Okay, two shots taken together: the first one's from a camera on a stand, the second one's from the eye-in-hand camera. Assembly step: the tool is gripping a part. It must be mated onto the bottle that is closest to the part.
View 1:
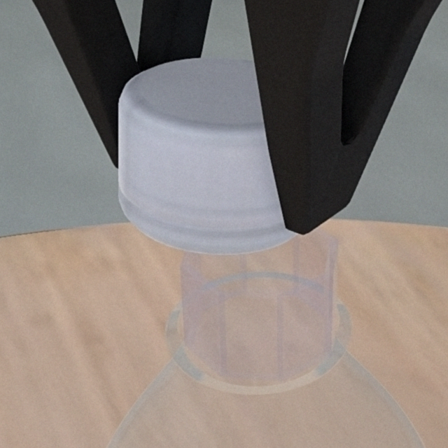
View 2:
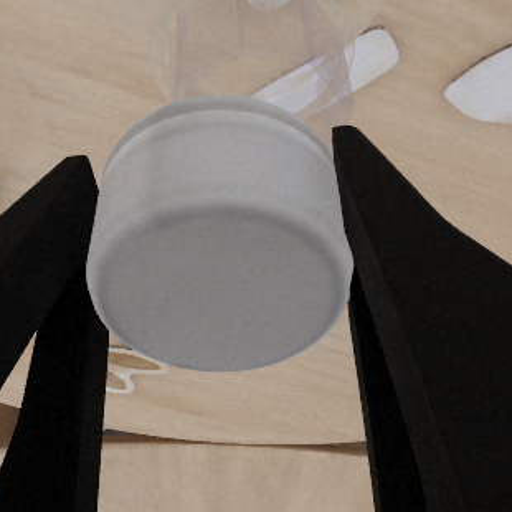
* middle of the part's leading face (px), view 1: (217, 212)
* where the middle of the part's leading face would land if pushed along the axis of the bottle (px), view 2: (219, 143)
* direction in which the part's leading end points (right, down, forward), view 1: [-0.06, 0.89, 0.45]
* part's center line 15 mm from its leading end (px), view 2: (220, 260)

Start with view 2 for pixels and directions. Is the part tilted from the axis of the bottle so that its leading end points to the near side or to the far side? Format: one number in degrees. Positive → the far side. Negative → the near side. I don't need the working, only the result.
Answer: 7

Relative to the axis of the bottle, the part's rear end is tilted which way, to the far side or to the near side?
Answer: near side
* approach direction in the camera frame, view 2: [0.07, -0.73, 0.68]
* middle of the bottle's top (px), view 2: (259, 122)
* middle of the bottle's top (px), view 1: (260, 252)
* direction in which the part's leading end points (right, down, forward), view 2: [0.09, -0.64, 0.76]
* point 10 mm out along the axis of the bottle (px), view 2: (263, 174)
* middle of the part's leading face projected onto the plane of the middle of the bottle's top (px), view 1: (219, 250)
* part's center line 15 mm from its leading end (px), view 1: (221, 128)
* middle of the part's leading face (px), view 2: (220, 182)

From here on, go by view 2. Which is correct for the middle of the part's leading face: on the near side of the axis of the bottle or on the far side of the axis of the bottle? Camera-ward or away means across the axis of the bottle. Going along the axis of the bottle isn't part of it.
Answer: far side
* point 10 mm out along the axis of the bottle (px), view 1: (259, 202)

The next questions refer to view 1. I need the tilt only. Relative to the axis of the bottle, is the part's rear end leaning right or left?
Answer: right

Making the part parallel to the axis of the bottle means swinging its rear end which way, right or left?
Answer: left
